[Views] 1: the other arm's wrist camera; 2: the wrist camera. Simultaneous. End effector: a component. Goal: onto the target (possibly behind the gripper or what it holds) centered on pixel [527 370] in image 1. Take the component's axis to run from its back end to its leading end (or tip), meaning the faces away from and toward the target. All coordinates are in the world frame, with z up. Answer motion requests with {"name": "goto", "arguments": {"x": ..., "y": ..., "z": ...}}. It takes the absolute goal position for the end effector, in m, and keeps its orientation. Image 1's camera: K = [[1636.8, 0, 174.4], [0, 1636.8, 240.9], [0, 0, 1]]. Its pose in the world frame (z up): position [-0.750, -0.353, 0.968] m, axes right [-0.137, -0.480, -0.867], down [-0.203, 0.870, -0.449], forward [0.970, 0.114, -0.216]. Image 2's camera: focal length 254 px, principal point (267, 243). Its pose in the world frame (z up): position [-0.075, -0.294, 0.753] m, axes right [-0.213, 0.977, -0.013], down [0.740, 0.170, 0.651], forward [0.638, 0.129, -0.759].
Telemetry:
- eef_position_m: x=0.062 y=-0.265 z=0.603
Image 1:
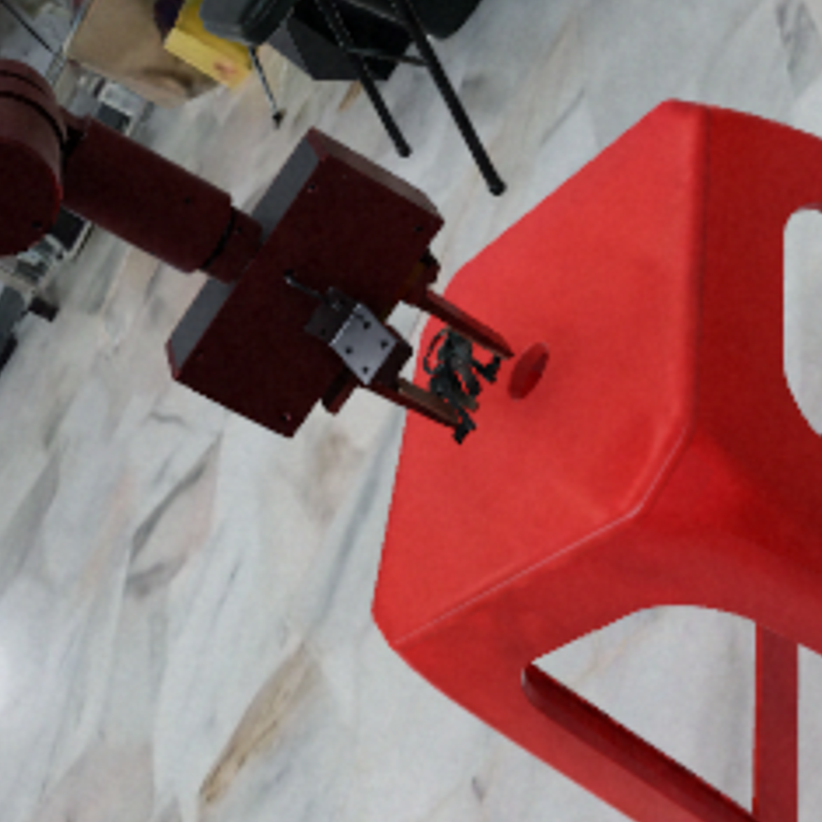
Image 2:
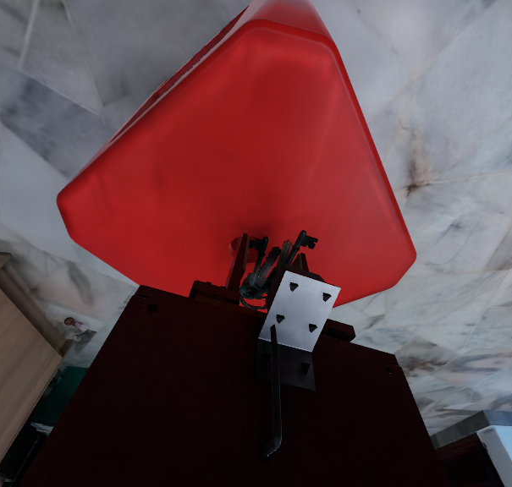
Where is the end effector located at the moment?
x=0.062 y=-0.265 z=0.603

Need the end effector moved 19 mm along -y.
{"name": "goto", "arguments": {"x": 0.062, "y": -0.284, "z": 0.603}}
